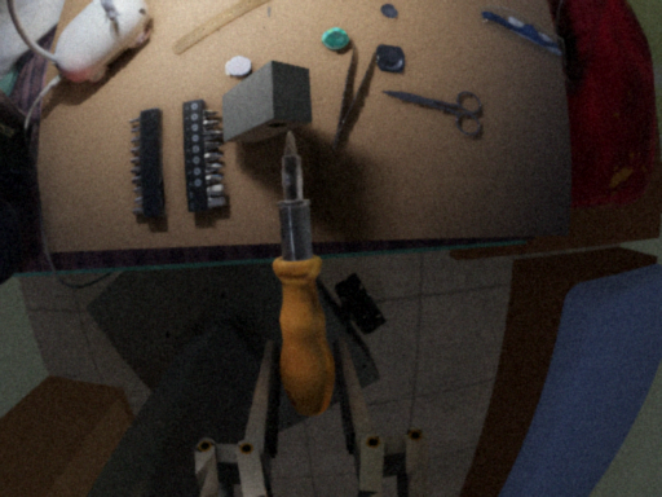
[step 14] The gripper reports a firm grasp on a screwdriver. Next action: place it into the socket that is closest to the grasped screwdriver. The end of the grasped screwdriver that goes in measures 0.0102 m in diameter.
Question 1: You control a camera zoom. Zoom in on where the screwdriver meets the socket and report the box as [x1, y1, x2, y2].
[210, 100, 340, 230]
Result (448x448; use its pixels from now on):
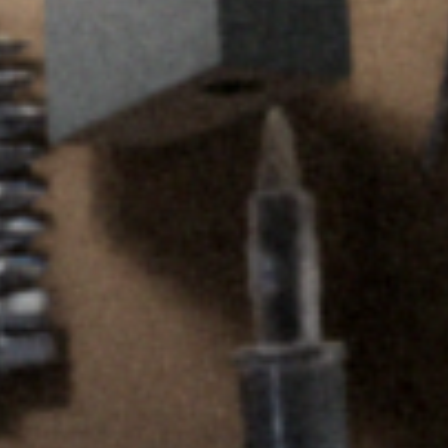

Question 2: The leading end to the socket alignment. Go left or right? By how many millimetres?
7 mm left

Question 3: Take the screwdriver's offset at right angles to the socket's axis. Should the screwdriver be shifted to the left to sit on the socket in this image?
Yes

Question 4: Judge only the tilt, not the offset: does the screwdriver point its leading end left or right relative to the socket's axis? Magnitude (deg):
1° right

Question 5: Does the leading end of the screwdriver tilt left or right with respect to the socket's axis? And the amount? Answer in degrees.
1° right

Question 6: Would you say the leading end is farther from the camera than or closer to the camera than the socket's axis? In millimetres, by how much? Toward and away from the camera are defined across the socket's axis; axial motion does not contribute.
Hard to tell from this view: somewhere between 29 mm closer and 14 mm closer. I'd look again from closer, or from another side.
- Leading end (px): [275, 108]
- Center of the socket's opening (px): [234, 87]
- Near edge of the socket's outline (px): [233, 80]
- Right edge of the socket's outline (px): [268, 85]
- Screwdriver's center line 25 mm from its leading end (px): [283, 262]
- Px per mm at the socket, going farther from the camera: 1.3
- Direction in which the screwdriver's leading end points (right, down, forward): [-0.05, -0.98, -0.20]
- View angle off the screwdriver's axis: 79°
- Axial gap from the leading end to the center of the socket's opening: 8 mm
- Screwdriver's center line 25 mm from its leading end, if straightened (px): [285, 262]
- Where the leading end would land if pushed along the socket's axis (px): [273, 63]
